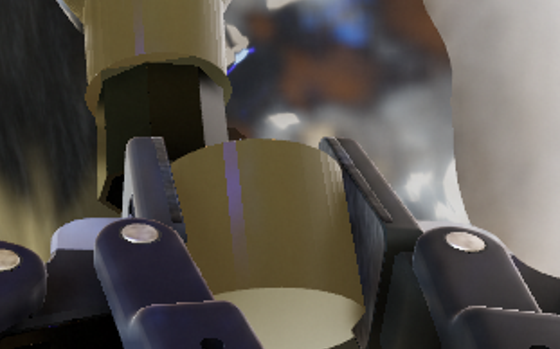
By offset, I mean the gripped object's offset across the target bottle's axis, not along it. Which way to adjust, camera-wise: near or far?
Far.
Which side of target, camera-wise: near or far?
Near.
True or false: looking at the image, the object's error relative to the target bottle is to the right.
True
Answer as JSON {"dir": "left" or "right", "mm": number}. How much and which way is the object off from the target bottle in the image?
{"dir": "right", "mm": 15.0}
